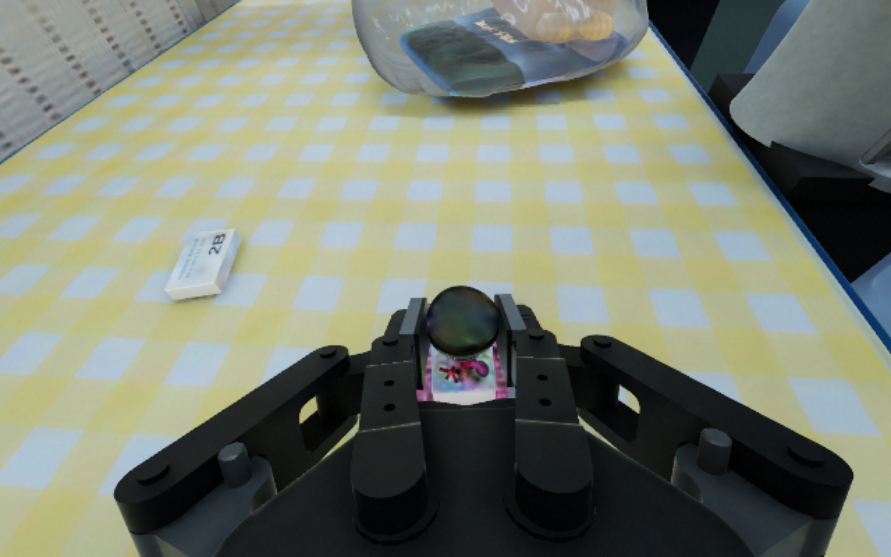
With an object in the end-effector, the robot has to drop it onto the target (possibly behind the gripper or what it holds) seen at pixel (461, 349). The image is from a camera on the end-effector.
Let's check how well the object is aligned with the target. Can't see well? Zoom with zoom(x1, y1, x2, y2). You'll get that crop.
zoom(380, 290, 550, 460)
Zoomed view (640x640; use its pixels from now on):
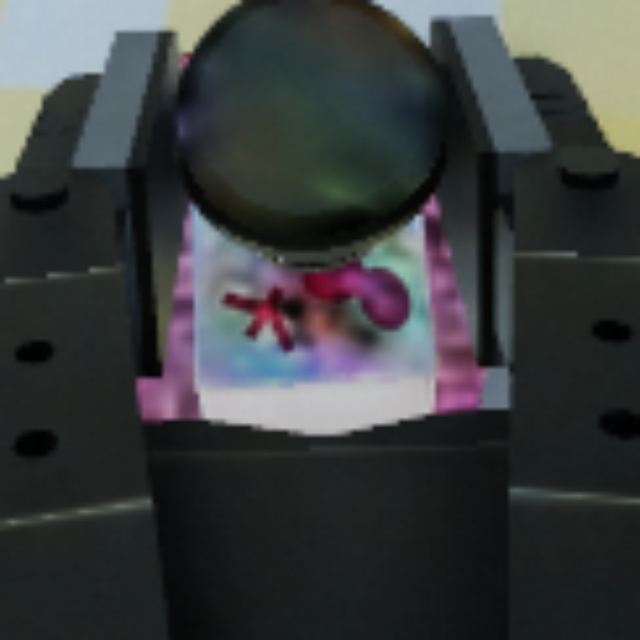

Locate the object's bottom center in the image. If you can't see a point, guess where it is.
[307, 190]

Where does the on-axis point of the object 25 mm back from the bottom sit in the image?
[305, 112]

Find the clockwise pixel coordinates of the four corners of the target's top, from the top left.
[191, 96], [406, 84], [442, 375], [193, 387]

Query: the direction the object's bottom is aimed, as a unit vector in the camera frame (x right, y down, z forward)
[0.05, 0.48, 0.88]

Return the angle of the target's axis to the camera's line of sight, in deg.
28 degrees

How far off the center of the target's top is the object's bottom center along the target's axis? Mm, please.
12.2 mm

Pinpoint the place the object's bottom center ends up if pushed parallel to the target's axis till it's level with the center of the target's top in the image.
[309, 237]

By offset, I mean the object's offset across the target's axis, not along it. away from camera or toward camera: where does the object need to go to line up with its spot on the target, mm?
away from camera, 1.9 mm

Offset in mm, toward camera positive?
1.9 mm

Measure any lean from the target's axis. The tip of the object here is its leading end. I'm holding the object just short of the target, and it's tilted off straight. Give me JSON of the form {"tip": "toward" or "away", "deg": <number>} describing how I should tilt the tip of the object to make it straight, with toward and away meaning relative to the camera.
{"tip": "toward", "deg": 11}
